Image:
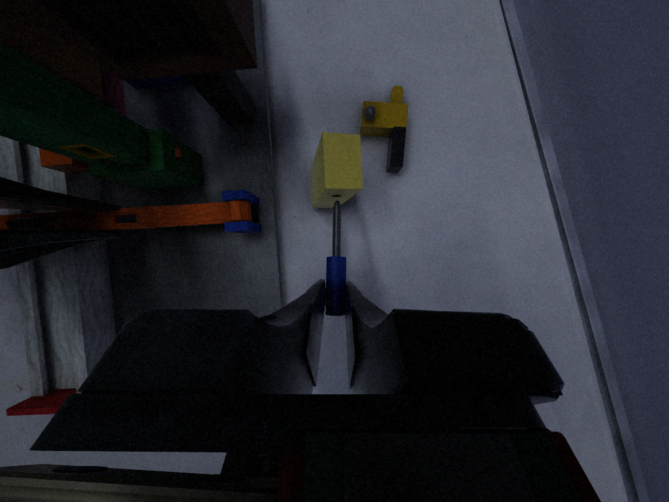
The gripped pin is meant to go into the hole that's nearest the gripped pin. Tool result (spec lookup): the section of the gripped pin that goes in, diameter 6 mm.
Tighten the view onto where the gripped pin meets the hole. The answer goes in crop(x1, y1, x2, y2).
crop(280, 170, 380, 270)
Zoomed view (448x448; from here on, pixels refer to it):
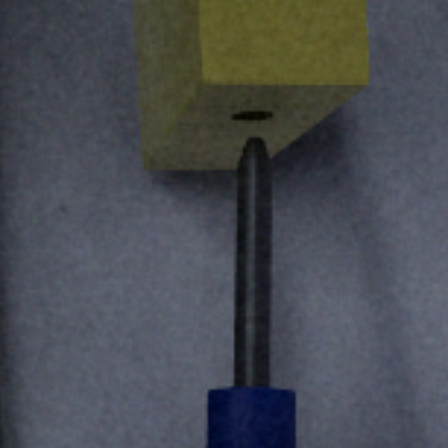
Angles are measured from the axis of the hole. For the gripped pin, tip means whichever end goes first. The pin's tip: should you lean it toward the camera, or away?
toward
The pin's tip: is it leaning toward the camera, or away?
away
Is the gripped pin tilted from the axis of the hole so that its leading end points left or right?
Right
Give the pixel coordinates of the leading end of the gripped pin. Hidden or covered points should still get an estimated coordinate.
(255, 139)
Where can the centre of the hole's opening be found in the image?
(252, 116)
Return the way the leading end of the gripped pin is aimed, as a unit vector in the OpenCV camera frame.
[0.01, -0.99, 0.16]
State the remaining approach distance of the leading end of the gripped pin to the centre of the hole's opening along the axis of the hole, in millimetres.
3.8 mm
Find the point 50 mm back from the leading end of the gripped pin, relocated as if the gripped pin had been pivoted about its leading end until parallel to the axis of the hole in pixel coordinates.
(271, 432)
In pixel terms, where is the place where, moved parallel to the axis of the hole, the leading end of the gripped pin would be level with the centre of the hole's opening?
(253, 116)
